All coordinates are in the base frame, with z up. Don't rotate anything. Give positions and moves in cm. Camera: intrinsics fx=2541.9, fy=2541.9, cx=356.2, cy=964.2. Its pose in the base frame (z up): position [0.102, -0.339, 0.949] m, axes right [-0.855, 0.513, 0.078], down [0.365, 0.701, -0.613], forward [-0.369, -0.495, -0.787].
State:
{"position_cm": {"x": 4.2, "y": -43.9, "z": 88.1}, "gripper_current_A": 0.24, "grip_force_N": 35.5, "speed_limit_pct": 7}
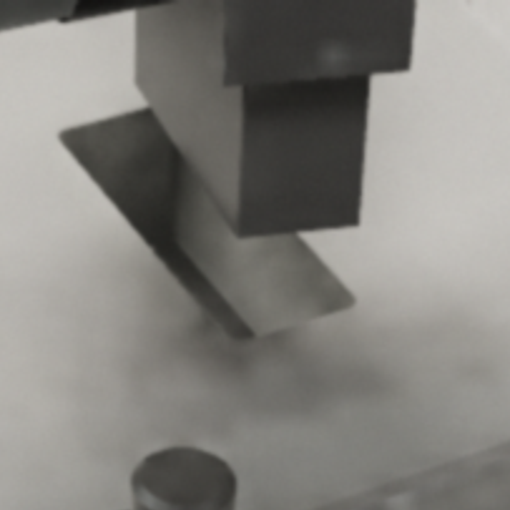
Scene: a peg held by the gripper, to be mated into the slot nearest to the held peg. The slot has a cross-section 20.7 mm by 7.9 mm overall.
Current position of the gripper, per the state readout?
{"x": 4.2, "y": -43.9, "z": 88.1}
